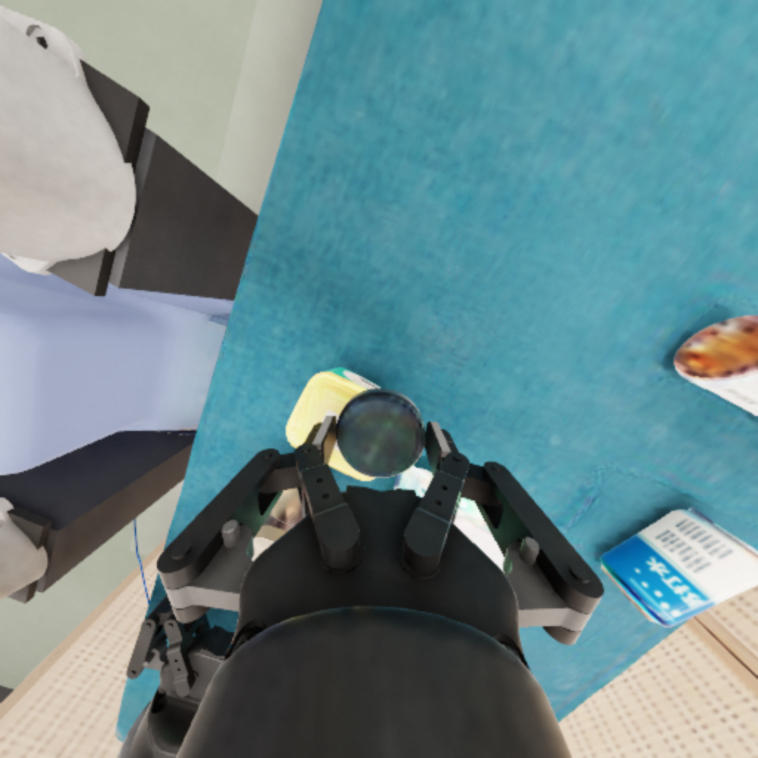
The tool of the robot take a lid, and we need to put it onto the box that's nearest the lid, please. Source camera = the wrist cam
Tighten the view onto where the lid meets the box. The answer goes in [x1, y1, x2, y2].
[270, 230, 610, 570]
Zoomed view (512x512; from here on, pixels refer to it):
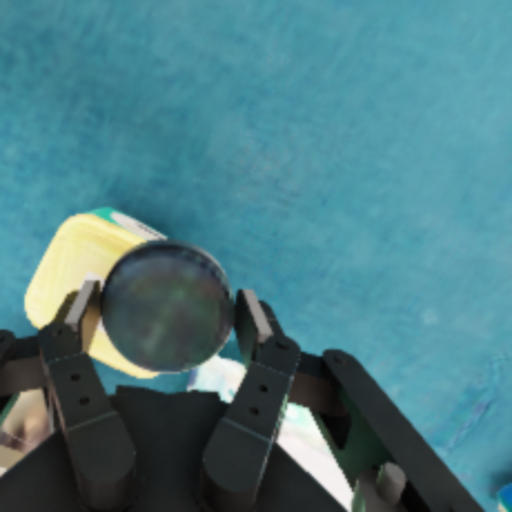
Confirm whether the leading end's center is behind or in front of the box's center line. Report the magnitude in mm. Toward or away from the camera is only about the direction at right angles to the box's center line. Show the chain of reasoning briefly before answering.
Leading end at (166, 301), box at (114, 308)
Gap along the axis ≈ 2.0 mm
Pushed straight on, it lands at (166, 299)
Its miss has a component of 18.6 px toward the viewer
Scale that way ≈ 1.73 px/mm
Offset = 18.6 / 1.73 = 10.8 mm
=> 10.8 mm in front
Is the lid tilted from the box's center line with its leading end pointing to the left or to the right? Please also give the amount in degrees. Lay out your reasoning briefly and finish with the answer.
Leading end at (166, 301)
10 mm back along its center line: (166, 311)
If it were straight, that would be at (165, 311)
The difference has a component of 0.1 px to the right
At about 2.06 px/mm, that's 0.1 / 2.06 = 0.0 mm
Its back end leans asin(0.0 / 10) = 0° that way
=> 0 degrees
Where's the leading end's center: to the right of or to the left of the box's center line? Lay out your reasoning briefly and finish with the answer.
Leading end at (166, 301), box at (114, 308)
Gap along the axis ≈ 2.0 mm
Pushed straight on, it lands at (166, 299)
Its miss has a component of 49.7 px to the right
Scale that way ≈ 1.92 px/mm
Offset = 49.7 / 1.92 = 25.9 mm
=> Right
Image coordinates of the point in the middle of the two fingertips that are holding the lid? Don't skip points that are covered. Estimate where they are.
(168, 301)
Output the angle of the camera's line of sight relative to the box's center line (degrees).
30
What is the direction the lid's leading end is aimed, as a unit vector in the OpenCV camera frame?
[0.02, -0.24, 0.97]
